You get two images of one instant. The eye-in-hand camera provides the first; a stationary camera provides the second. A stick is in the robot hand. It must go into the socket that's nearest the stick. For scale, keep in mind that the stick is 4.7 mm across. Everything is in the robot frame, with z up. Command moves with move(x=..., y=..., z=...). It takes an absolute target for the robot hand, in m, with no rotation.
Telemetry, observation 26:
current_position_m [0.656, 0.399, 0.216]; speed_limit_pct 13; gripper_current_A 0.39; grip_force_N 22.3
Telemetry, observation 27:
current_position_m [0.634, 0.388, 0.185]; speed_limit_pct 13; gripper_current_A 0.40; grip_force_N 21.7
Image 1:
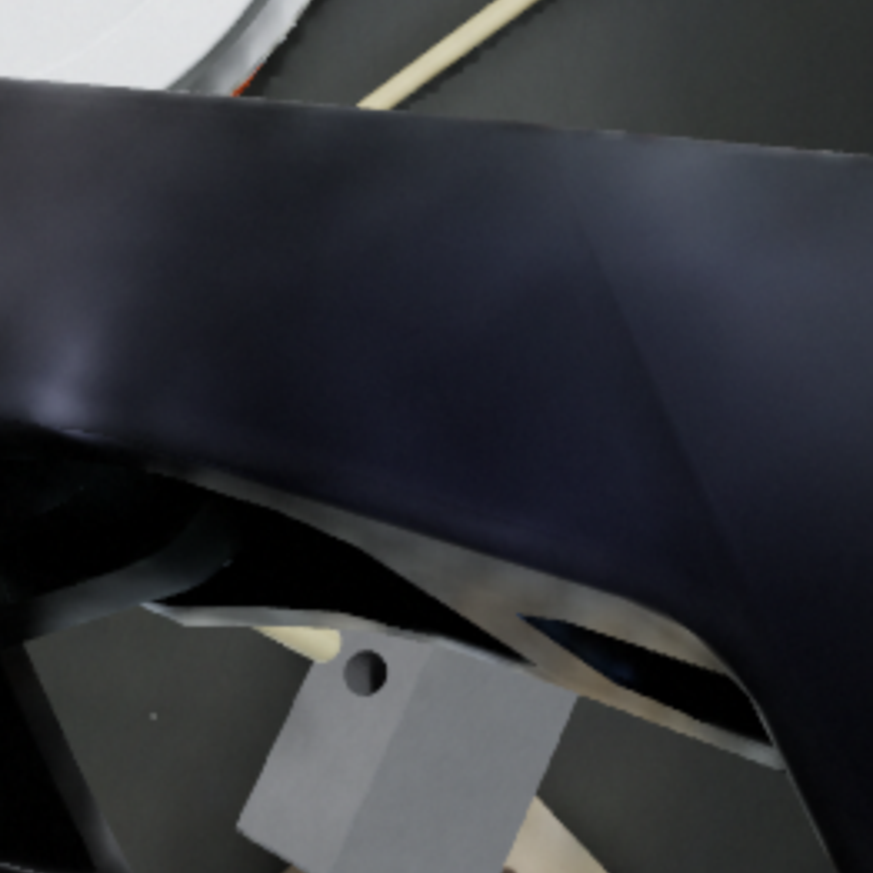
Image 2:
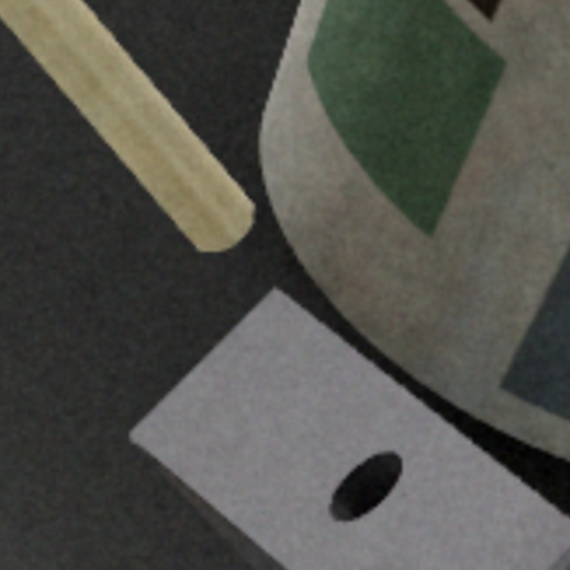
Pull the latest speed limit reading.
13%
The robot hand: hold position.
move(x=0.634, y=0.388, z=0.185)
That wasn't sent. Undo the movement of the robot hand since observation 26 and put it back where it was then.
move(x=0.656, y=0.399, z=0.216)
